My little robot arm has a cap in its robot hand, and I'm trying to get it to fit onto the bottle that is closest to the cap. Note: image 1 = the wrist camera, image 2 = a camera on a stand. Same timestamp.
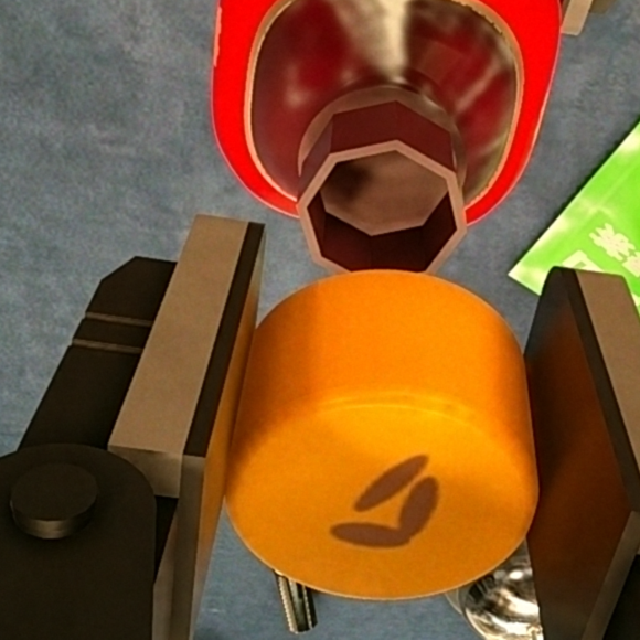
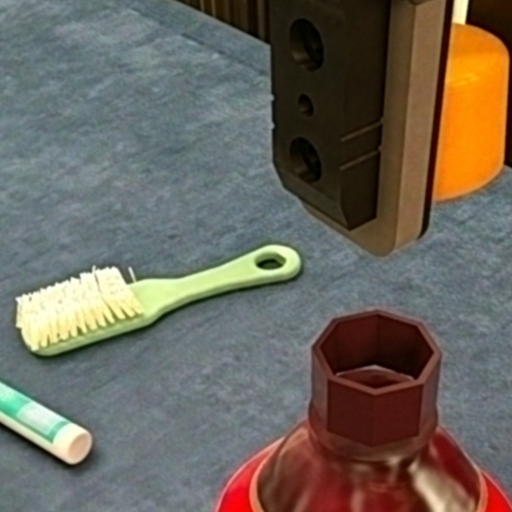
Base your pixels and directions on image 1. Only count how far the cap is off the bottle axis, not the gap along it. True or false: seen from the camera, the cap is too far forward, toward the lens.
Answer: True
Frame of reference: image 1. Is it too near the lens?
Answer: Yes
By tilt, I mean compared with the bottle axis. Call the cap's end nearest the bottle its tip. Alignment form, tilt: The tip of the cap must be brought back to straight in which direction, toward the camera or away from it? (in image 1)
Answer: The tip must be brought back 5° away from the camera.
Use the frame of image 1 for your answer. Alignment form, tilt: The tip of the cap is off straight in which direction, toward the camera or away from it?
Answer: The tip is off straight by 5° toward the camera.
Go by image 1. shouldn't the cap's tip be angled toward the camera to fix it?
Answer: no
